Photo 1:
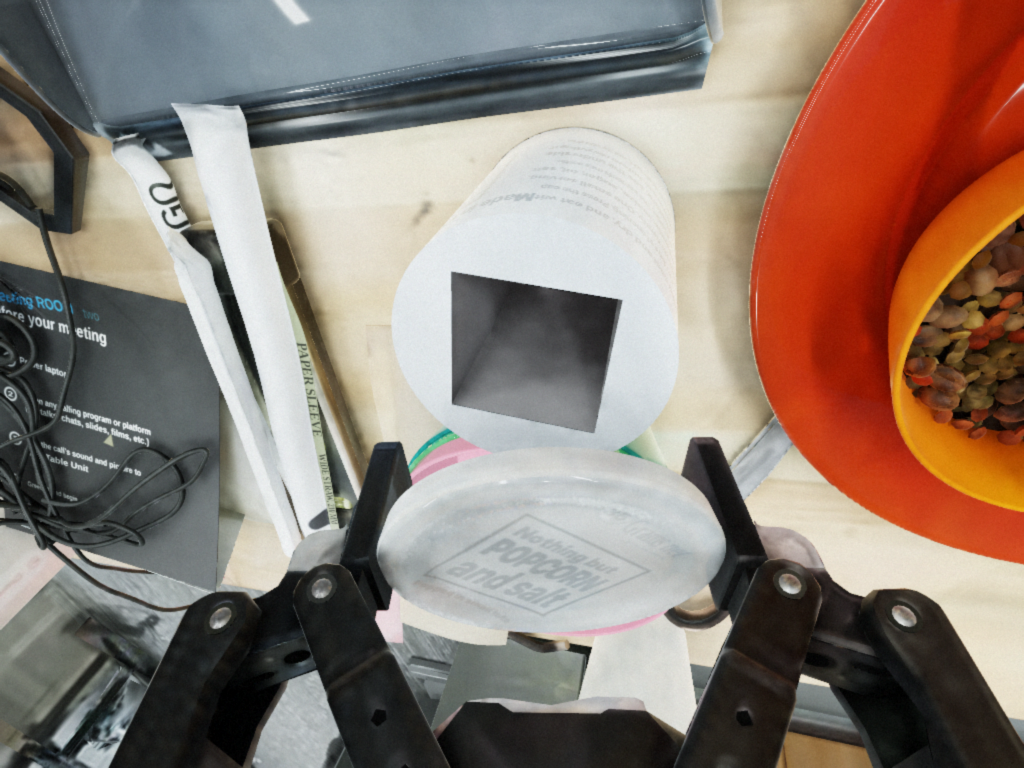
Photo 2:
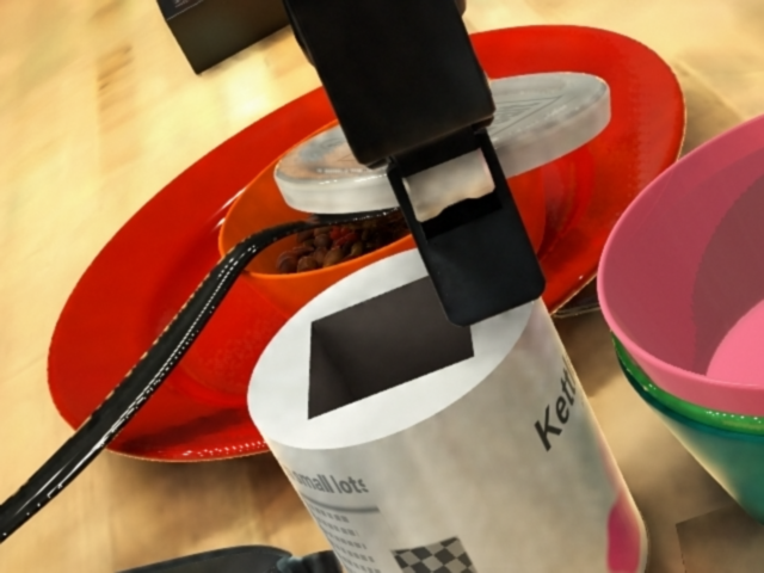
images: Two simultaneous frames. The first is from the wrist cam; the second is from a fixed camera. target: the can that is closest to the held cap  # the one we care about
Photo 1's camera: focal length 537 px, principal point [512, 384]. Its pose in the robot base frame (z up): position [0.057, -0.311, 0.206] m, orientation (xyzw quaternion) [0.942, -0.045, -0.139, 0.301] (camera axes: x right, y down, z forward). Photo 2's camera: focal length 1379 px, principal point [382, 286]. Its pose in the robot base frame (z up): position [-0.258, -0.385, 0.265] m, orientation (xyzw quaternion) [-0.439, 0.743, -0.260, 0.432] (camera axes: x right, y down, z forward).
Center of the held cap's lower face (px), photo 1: [547, 543]
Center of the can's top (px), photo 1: [527, 358]
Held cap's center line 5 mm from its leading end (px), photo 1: [548, 563]
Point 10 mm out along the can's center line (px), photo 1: [518, 380]
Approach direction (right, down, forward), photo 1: [0.23, -0.58, 0.78]
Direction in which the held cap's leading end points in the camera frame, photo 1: [0.00, -0.73, 0.69]
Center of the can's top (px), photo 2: [387, 337]
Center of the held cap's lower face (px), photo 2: [445, 153]
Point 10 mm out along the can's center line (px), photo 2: [369, 305]
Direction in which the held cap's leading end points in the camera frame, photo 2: [0.26, 0.92, 0.30]
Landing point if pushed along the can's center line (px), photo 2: [496, 261]
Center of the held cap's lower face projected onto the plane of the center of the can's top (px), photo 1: [567, 452]

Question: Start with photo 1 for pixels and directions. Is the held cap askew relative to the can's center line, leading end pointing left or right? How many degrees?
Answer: 15° left

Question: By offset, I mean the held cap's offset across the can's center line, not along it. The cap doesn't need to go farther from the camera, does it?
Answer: No, it doesn't.

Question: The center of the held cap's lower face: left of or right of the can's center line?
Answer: Right

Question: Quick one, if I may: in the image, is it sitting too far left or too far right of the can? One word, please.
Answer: right

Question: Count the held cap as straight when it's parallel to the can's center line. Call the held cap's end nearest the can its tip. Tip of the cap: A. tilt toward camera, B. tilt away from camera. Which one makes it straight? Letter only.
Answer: B
